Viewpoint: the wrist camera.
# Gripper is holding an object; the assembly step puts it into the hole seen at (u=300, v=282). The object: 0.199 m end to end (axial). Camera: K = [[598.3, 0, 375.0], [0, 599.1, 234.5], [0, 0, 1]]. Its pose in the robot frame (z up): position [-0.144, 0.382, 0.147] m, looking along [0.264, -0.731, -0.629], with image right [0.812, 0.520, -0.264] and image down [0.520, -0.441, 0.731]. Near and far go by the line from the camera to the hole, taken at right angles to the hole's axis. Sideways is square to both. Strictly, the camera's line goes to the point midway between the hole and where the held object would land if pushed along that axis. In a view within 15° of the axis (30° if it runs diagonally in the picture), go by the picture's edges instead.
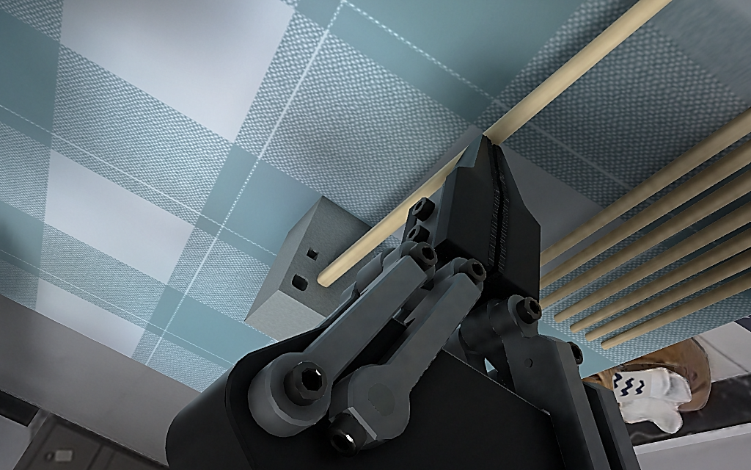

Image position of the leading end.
[323, 280]
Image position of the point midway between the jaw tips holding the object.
[484, 139]
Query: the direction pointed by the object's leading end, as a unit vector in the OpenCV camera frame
[-0.57, 0.48, 0.66]
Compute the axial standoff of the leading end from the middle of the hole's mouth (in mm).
1.4 mm
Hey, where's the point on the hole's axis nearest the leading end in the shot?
[301, 280]
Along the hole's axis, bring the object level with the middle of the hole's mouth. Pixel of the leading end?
[321, 281]
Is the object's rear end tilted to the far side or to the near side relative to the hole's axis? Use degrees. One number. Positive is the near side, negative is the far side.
-6
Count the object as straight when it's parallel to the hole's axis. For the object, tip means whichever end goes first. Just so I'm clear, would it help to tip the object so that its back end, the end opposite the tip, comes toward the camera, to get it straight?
Yes
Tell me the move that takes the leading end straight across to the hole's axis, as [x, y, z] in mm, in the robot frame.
[-8.2, 0.0, 5.4]
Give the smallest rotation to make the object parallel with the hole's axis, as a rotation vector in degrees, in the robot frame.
[5, 0, 2]
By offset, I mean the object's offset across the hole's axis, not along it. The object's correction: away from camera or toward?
Toward the camera.
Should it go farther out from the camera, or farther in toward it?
Farther in toward the camera, 8.1 mm.
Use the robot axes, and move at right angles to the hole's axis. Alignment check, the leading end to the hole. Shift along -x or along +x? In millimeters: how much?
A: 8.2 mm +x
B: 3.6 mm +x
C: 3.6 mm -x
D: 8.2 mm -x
D
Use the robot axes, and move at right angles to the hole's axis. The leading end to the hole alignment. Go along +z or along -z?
+z
